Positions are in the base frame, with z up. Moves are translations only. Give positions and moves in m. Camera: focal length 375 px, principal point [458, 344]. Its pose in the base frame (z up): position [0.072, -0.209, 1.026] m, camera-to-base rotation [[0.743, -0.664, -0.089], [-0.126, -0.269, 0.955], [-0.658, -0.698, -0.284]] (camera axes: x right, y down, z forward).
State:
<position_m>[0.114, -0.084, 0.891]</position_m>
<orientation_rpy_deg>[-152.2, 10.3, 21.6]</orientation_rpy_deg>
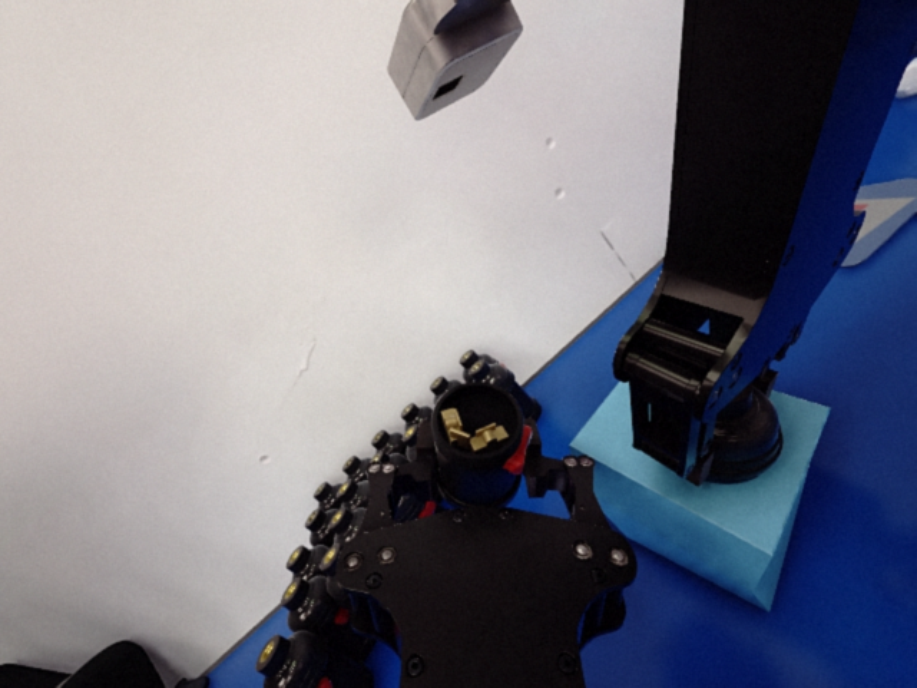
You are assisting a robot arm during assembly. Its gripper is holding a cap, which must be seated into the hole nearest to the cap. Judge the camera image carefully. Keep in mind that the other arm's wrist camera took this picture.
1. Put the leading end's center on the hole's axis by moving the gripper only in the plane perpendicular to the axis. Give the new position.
[0.112, -0.082, 0.892]
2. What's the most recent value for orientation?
[-152.2, 10.3, 21.6]
